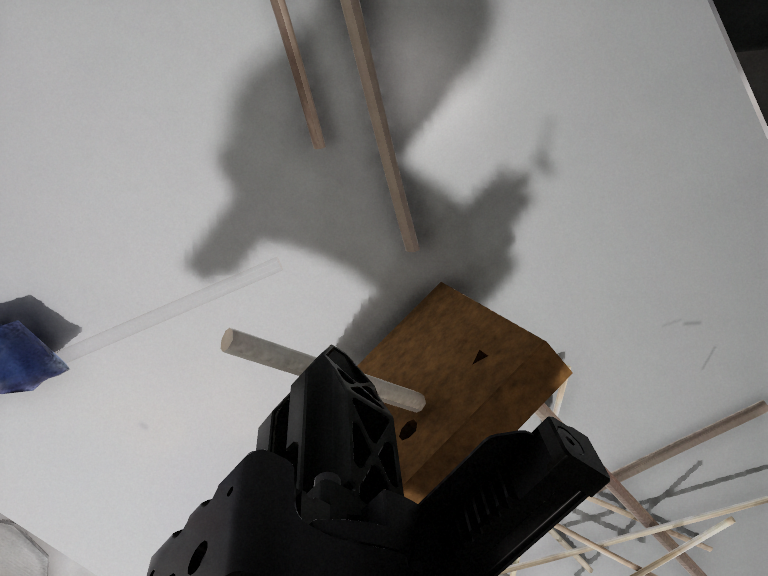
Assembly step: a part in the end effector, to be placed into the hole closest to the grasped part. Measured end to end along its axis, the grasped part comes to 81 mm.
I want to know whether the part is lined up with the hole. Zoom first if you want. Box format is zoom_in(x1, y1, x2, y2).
zoom_in(370, 330, 510, 470)
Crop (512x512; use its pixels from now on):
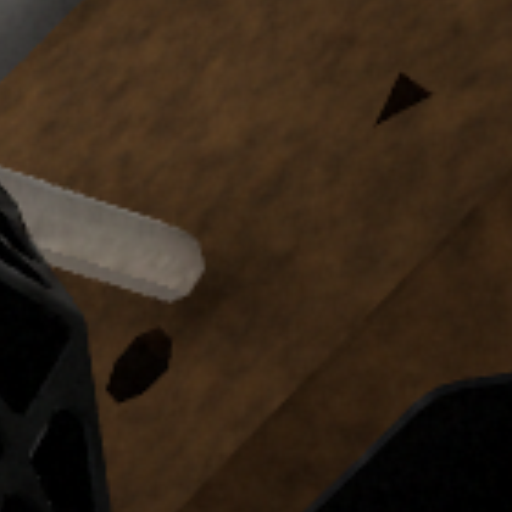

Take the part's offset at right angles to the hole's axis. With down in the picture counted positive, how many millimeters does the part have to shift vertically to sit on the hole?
9.4 mm

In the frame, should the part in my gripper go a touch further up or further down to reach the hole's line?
down

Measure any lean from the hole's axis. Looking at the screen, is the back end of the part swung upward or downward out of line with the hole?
downward

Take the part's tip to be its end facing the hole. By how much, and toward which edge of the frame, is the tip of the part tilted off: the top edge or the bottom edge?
18.3° toward the top edge

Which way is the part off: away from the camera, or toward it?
away

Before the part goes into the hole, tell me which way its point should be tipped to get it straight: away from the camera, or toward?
Toward

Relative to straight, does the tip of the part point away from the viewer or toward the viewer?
away

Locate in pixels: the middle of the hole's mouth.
(139, 365)

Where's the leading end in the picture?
(177, 265)

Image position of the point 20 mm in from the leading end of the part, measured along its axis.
(35, 219)

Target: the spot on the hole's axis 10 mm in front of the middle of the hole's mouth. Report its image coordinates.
(74, 303)

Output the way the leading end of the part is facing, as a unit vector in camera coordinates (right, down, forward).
[0.69, 0.33, 0.65]

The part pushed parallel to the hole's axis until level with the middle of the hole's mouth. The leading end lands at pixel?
(189, 277)

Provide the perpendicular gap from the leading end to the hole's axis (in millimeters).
10.2 mm
